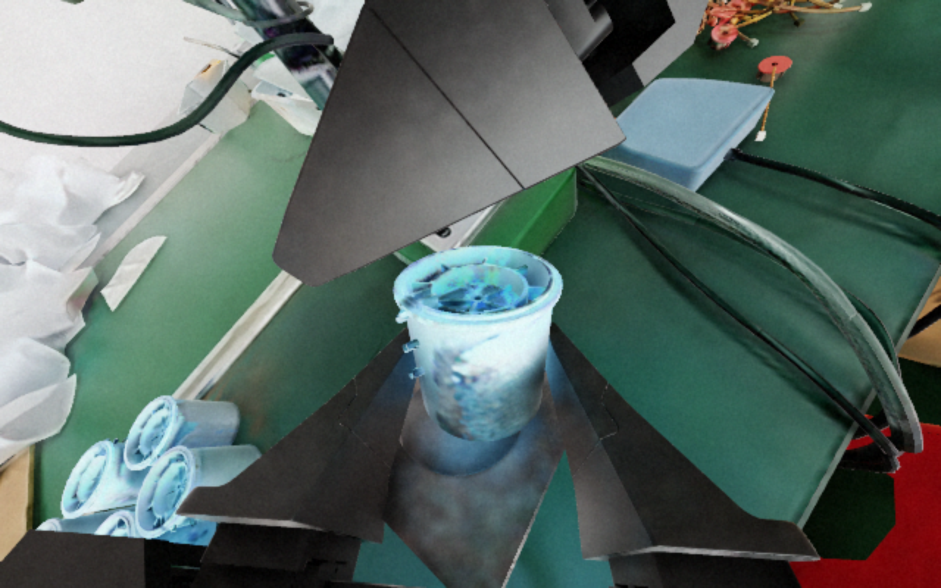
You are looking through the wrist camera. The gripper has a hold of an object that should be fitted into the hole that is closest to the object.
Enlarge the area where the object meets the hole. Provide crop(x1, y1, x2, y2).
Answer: crop(260, 180, 620, 540)
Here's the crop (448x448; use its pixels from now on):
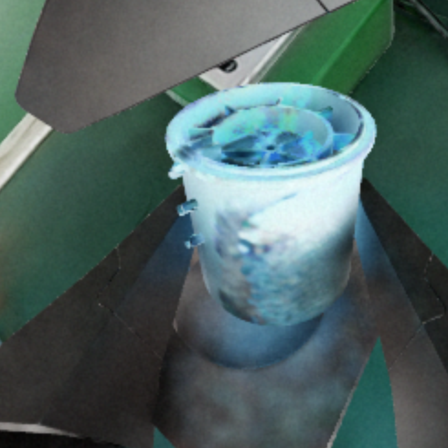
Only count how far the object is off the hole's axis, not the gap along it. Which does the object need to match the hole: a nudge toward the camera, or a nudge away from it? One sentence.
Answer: It needs a nudge toward the camera.
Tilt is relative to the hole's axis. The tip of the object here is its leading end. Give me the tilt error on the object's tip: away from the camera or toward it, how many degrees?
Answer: Toward the camera, 11.0°
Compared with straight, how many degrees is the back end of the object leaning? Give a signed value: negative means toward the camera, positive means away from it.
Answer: +11.0°
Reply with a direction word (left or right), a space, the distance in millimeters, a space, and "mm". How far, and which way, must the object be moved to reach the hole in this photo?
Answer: left 10.0 mm
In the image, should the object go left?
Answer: Yes
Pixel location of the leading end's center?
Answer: [275, 257]
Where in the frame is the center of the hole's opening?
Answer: [247, 278]
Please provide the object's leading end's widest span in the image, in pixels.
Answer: 148
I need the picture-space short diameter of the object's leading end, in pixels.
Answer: 119
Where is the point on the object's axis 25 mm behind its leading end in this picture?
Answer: [272, 202]
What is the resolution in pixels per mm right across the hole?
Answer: 2.9
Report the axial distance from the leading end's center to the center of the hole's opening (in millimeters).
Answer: 5.4
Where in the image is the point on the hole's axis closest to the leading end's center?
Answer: [246, 270]
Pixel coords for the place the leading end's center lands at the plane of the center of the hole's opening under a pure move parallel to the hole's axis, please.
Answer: [275, 265]
